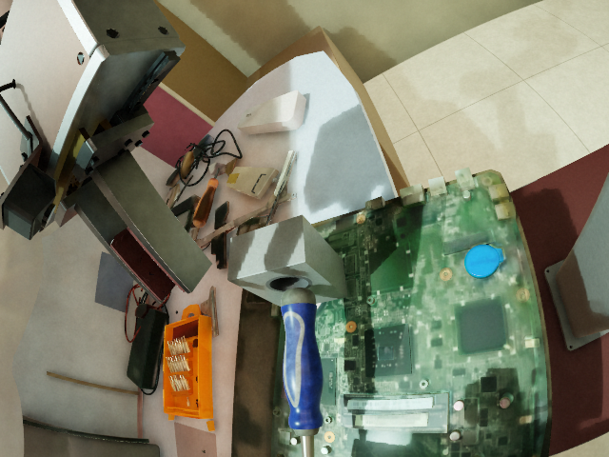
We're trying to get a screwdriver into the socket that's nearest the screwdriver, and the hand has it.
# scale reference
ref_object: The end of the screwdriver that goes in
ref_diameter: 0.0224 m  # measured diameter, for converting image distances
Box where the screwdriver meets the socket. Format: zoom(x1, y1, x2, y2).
zoom(220, 240, 420, 440)
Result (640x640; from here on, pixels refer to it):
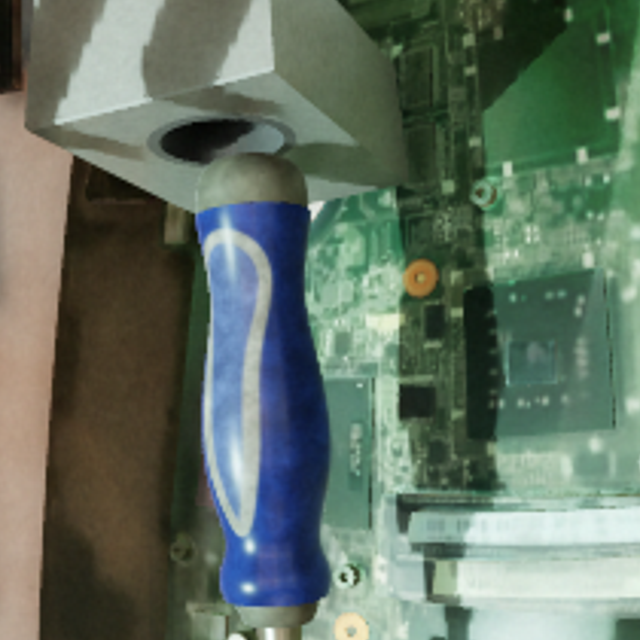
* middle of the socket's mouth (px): (221, 143)
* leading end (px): (249, 157)
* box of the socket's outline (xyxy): [159, 119, 283, 164]
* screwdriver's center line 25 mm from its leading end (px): (256, 277)
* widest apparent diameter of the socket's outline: 124 px
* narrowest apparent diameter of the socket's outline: 45 px
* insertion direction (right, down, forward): [-0.05, -0.84, 0.54]
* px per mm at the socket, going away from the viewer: 1.8
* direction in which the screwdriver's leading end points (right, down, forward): [-0.06, -0.88, 0.47]
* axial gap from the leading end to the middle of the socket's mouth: 3 mm
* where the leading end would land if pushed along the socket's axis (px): (249, 145)
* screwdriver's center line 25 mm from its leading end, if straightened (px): (255, 276)

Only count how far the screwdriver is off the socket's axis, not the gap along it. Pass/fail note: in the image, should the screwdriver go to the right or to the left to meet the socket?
To the left

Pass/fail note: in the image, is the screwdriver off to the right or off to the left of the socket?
Off to the right

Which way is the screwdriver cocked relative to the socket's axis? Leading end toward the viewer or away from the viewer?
toward

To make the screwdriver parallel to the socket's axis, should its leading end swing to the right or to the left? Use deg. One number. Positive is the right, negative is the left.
1

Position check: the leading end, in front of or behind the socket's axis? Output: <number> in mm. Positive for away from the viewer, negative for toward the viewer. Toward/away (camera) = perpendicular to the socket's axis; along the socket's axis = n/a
2
